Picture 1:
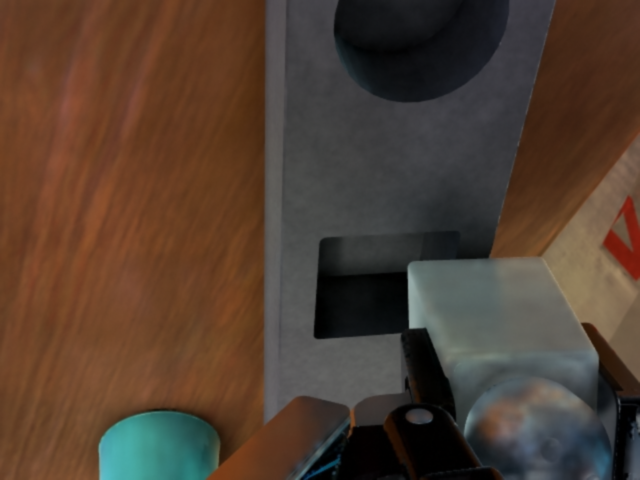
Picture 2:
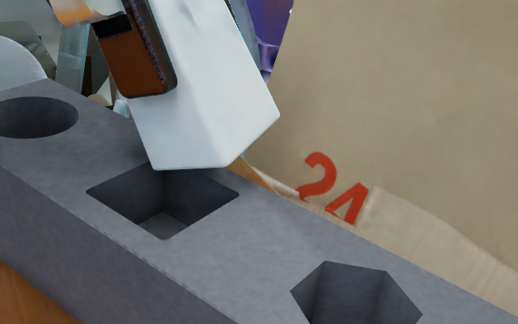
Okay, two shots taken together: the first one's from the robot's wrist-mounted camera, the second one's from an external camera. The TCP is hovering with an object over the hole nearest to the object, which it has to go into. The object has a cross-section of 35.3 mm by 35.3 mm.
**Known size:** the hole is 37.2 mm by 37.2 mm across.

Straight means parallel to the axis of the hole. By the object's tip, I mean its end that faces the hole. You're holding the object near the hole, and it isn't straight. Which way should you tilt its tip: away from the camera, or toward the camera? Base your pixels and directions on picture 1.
toward
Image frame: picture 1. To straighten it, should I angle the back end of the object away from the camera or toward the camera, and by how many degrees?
Away from the camera, 28 degrees
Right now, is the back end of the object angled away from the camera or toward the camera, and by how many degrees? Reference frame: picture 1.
Toward the camera, 28 degrees
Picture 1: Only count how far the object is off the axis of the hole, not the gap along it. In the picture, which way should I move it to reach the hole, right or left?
left
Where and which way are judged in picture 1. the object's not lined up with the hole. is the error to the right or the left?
to the right
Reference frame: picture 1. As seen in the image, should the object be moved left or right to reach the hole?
Left
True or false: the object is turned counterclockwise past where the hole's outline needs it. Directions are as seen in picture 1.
True
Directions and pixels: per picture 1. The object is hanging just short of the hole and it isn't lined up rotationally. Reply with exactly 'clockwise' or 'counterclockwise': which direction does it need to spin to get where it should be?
clockwise
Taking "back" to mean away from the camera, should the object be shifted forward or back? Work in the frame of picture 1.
forward
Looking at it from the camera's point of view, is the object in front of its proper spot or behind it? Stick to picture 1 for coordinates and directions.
behind
